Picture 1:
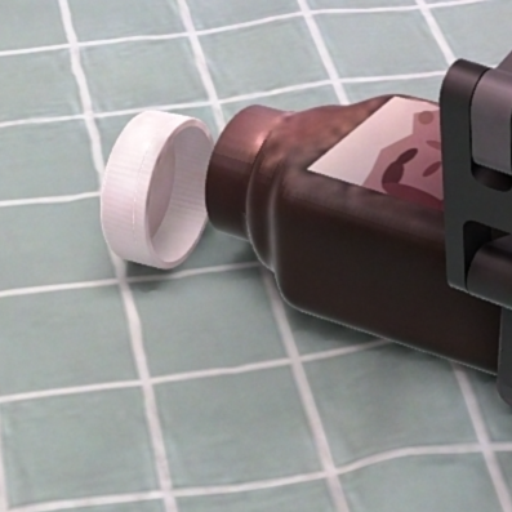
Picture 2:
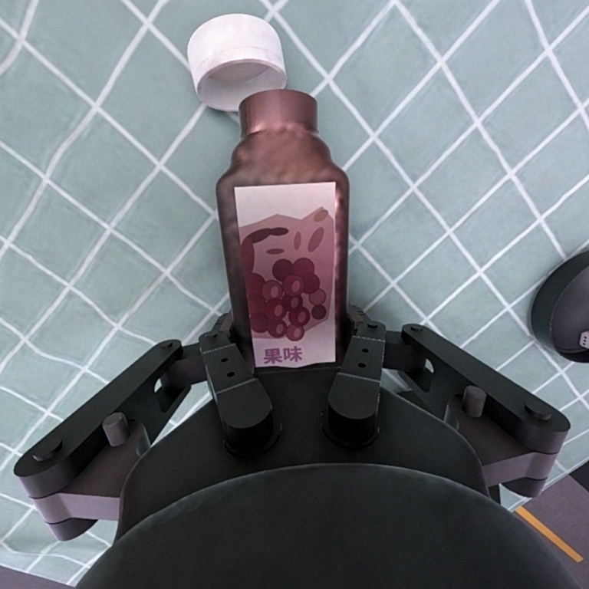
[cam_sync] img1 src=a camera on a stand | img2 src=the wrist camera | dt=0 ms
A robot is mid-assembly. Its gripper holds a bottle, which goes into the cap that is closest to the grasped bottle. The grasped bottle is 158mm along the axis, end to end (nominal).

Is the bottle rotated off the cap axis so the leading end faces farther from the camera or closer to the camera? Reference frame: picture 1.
farther
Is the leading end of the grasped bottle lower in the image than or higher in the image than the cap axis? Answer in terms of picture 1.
higher
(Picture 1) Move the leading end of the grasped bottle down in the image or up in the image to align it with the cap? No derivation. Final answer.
down
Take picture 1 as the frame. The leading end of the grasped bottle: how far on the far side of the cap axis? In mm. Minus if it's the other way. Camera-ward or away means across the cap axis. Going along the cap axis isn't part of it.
10.3
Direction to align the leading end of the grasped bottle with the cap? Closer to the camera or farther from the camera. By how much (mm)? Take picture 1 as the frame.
closer, 10.3 mm
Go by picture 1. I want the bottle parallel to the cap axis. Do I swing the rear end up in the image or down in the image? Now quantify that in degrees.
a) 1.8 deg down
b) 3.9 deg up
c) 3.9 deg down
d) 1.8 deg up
b
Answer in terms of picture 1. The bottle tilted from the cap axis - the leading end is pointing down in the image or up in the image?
up
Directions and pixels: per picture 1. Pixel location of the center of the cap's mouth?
(181, 194)
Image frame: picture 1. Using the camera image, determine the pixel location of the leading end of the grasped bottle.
(242, 169)
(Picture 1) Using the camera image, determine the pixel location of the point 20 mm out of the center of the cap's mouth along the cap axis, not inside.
(248, 209)
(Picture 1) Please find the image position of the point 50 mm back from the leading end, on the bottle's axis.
(404, 217)
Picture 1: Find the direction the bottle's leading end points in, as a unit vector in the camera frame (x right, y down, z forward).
[-0.83, -0.29, 0.48]
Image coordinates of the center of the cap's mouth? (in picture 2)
(242, 89)
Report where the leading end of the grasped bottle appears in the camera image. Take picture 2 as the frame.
(278, 109)
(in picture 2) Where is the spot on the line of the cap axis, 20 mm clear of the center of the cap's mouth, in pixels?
(253, 139)
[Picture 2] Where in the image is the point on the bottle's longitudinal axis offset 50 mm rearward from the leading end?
(285, 223)
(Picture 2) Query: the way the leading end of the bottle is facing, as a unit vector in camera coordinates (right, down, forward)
[-0.06, -0.96, -0.29]
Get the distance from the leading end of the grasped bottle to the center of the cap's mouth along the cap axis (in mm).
11.2 mm
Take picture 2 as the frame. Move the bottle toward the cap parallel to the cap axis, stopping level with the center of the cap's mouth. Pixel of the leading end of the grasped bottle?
(273, 80)
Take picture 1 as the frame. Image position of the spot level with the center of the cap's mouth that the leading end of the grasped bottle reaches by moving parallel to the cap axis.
(205, 161)
